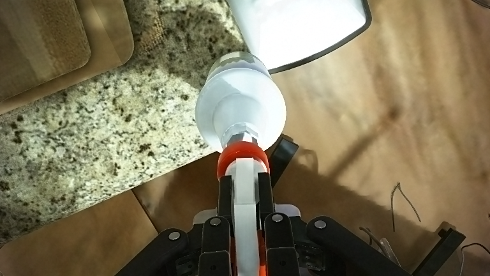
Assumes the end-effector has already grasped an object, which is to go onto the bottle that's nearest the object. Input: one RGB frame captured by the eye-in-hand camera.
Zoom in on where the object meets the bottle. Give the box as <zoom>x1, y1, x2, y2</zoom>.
<zoom>140, 106, 310, 276</zoom>
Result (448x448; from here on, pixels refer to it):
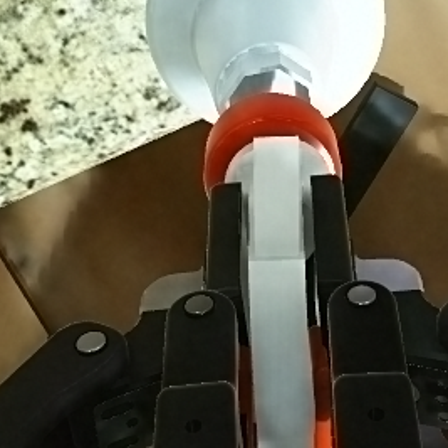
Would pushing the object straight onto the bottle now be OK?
No. Shift the object 2 mm toward the viewer. Then guide it straight on.
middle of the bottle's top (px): [270, 111]
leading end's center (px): [271, 154]
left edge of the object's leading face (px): [205, 157]
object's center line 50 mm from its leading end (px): [277, 255]
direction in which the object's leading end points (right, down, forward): [-0.03, -0.35, 0.94]
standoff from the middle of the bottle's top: 24 mm
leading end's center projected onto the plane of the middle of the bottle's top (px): [270, 119]
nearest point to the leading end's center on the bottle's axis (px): [271, 146]
